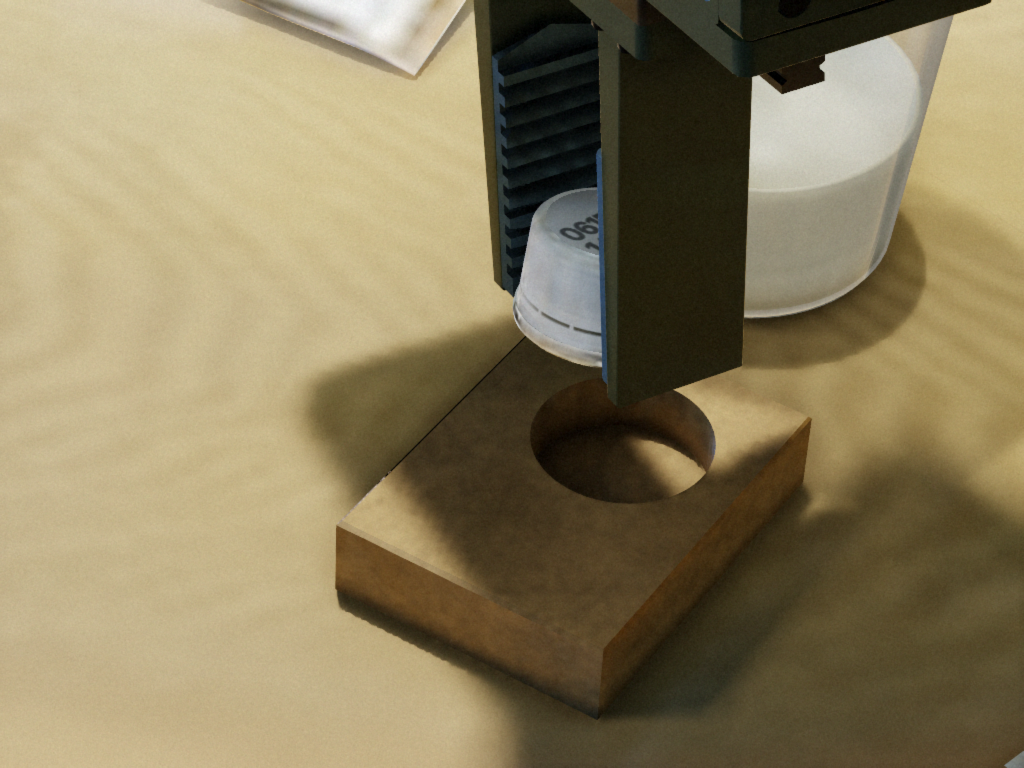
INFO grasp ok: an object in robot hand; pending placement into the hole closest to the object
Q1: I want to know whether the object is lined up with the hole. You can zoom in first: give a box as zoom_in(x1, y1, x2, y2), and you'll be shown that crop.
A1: zoom_in(340, 180, 790, 630)
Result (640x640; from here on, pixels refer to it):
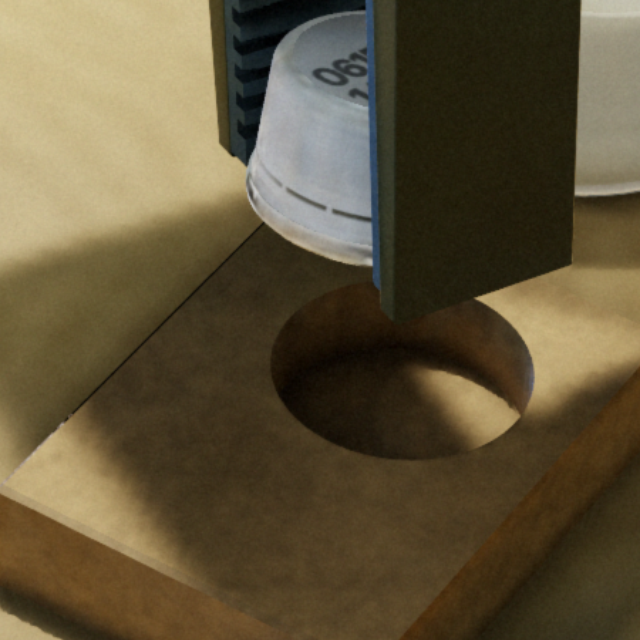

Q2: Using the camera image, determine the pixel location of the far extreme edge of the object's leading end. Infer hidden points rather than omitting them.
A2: x=381, y=143

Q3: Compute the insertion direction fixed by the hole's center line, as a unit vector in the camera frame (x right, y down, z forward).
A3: [-0.04, 0.74, 0.67]

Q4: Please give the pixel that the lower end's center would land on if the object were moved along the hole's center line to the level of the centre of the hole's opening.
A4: x=362, y=385

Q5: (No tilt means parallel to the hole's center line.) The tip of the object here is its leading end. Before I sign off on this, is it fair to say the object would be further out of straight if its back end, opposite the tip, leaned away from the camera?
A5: Yes

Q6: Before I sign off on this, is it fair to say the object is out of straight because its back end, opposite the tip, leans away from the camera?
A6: Yes

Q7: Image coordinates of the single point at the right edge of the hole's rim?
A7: x=534, y=379

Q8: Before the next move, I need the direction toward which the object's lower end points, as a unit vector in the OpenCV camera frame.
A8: [-0.11, 0.86, 0.50]

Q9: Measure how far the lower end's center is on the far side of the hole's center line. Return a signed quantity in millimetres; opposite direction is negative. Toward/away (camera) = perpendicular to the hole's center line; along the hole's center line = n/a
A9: -3.8

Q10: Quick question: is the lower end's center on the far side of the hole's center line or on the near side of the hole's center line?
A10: near side

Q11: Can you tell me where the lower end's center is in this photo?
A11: x=377, y=206

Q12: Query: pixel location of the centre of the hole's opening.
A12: x=402, y=368

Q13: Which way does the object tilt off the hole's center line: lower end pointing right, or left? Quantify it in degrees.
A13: 3 degrees left

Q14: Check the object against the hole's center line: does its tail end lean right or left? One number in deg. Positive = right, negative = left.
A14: 3

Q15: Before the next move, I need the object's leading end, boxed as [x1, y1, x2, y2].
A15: [245, 141, 509, 274]

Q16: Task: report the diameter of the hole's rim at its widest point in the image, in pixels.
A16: 264

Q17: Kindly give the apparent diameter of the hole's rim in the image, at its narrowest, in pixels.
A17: 178
